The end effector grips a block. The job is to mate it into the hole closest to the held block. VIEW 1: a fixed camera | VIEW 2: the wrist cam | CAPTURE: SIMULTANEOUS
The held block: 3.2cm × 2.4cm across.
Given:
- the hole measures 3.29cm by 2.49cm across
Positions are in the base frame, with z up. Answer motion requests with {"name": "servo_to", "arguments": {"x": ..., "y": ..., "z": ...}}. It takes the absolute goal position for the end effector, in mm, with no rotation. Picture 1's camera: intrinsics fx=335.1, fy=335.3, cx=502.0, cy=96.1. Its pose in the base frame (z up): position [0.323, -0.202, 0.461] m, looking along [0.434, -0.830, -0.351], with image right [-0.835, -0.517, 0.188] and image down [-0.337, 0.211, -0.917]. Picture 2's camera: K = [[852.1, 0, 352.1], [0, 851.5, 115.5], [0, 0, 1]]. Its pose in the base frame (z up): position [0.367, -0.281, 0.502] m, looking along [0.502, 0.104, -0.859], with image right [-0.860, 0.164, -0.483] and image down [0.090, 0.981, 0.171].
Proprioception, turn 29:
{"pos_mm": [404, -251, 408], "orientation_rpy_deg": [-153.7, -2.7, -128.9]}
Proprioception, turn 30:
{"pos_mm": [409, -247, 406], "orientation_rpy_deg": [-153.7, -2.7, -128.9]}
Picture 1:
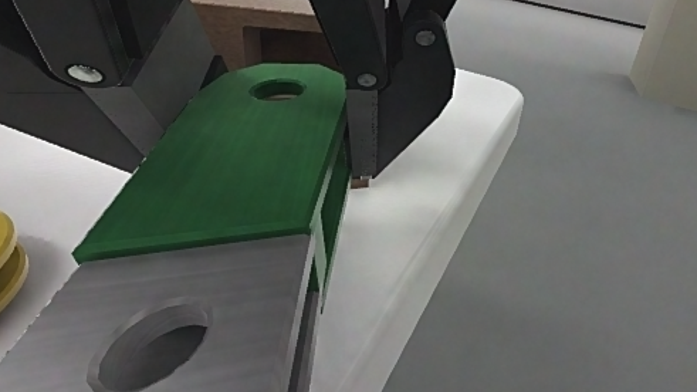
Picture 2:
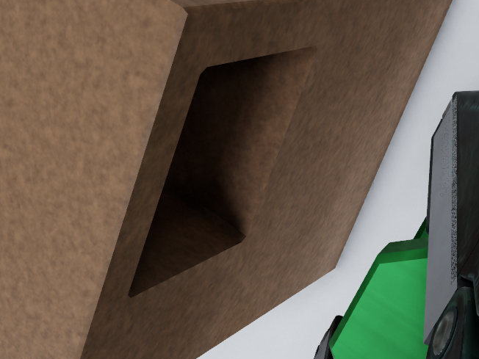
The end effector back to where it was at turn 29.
{"name": "servo_to", "arguments": {"x": 404, "y": -251, "z": 408}}
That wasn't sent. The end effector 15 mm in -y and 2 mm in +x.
{"name": "servo_to", "arguments": {"x": 411, "y": -262, "z": 406}}
